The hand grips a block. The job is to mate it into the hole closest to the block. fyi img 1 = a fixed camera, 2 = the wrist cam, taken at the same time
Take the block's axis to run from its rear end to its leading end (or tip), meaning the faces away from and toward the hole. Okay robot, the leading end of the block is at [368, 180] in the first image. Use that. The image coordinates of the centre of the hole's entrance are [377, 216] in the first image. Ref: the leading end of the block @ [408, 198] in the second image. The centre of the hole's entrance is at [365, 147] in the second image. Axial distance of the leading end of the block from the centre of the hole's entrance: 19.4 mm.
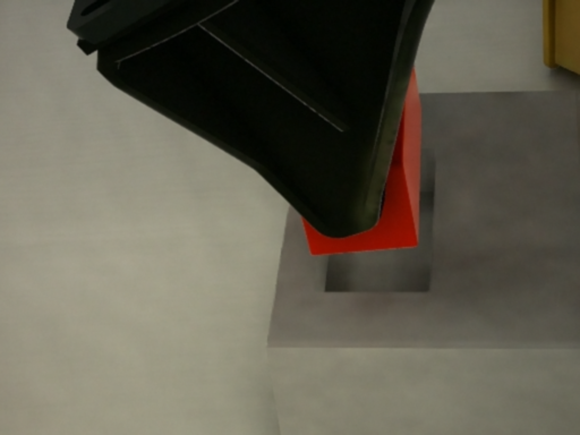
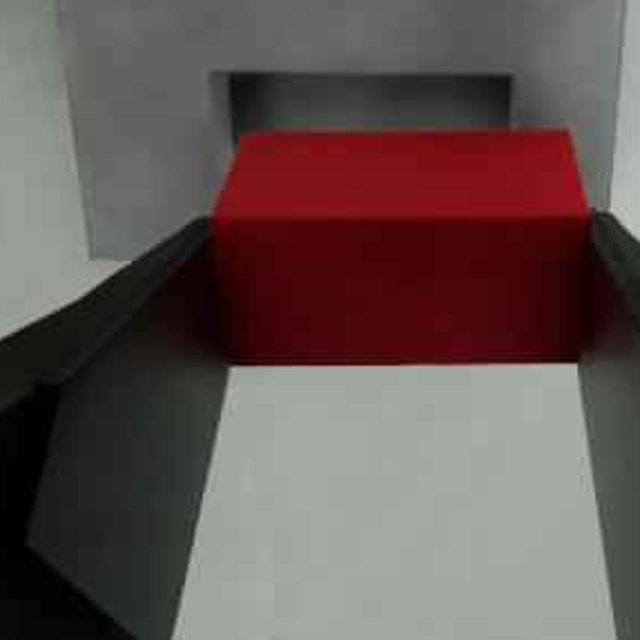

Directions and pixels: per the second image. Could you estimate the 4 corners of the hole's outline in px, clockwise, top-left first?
[208, 70], [519, 74], [512, 220], [219, 216]
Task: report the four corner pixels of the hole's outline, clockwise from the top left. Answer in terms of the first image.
[331, 149], [436, 148], [429, 291], [313, 291]
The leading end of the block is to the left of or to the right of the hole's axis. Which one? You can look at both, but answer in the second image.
right
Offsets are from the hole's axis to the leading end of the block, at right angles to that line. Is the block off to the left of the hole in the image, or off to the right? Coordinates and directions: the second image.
It's off to the right.
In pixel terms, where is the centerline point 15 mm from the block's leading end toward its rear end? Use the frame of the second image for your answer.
[405, 252]
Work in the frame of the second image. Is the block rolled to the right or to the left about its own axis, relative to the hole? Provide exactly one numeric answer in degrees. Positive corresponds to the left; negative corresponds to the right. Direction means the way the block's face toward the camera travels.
1
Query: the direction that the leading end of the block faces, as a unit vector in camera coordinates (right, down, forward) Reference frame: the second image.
[-0.01, -0.45, 0.90]
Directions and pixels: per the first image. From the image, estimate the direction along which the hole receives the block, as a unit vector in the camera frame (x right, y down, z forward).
[0.11, 0.74, 0.67]
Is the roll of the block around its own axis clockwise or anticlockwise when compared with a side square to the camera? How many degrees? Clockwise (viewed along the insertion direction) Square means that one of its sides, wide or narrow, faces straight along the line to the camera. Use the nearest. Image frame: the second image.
5 degrees anticlockwise
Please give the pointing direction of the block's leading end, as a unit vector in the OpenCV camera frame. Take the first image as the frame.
[0.19, 0.73, 0.65]
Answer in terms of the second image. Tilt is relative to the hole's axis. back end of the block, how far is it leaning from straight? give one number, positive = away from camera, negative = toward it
+5°
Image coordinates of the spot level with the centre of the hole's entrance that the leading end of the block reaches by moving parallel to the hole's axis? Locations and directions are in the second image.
[412, 150]
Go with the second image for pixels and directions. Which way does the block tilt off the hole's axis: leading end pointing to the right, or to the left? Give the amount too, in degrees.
1 degree left
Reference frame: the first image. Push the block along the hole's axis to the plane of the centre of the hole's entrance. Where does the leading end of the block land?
[374, 239]
